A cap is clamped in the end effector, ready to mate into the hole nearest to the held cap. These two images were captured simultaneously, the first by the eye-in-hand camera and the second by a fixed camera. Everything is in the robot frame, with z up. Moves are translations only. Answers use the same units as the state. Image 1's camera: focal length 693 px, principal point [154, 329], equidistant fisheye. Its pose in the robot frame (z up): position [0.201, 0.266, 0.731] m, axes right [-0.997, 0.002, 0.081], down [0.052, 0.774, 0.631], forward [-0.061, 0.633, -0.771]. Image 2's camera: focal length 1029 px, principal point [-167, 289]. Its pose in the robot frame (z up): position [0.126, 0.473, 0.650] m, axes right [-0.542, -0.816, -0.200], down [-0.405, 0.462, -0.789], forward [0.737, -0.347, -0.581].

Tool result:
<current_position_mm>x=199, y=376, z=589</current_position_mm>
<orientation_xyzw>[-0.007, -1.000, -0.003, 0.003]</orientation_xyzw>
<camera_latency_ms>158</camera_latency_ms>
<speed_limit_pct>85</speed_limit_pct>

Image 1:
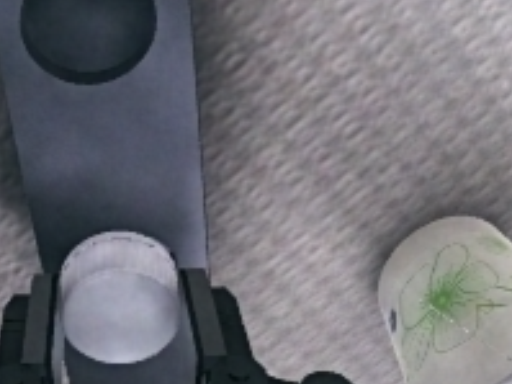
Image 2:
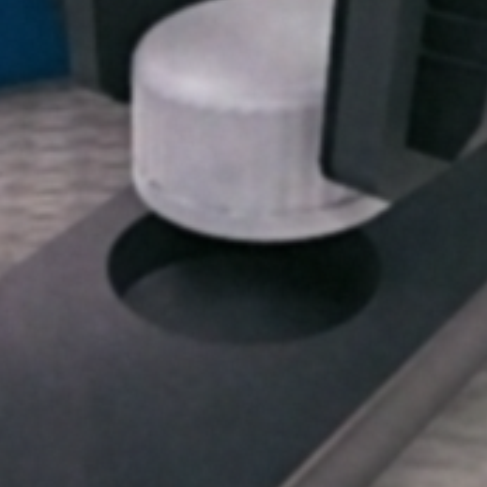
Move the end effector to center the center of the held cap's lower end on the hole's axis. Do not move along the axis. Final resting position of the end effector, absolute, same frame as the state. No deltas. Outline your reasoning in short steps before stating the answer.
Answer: Now at x=199, y=376, z=589
Move by x=-2, y=7, z=0
x: 199 - 2 = 197
y: 376 + 7 = 383
z: 589 + 0 = 589
So: x=197, y=383, z=589
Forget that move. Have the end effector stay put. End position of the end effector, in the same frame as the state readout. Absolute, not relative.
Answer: x=199, y=376, z=589
